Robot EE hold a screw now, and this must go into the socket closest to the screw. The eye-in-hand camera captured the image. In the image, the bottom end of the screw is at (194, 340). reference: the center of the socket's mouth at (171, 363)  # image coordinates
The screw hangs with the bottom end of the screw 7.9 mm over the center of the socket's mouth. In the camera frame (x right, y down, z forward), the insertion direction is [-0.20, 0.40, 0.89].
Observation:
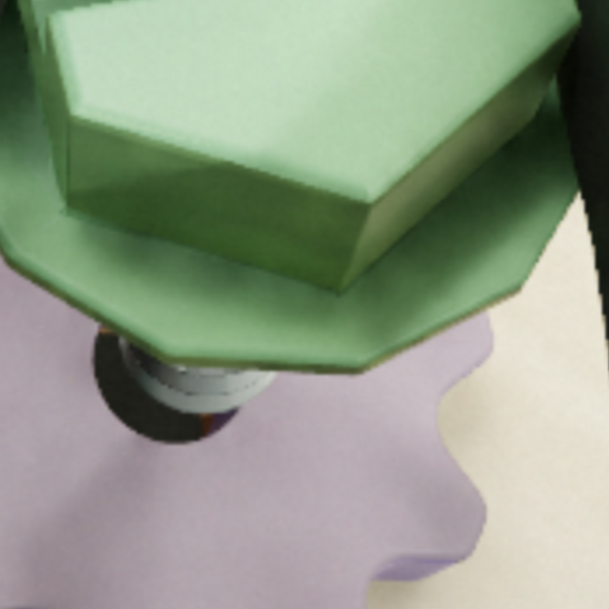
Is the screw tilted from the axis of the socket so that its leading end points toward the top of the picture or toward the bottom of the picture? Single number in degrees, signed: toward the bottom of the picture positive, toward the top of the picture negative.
3
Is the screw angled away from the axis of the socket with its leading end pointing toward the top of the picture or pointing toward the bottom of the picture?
down
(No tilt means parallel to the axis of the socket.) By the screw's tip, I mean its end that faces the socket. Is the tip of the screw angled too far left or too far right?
Too far right
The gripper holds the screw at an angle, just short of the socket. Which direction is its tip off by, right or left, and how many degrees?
Right, 12 degrees
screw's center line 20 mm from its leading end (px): (215, 235)
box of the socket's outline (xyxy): [93, 286, 247, 443]
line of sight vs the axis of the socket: 22°
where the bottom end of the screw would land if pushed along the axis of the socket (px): (165, 369)
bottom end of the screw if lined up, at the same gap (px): (200, 334)
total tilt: 12°
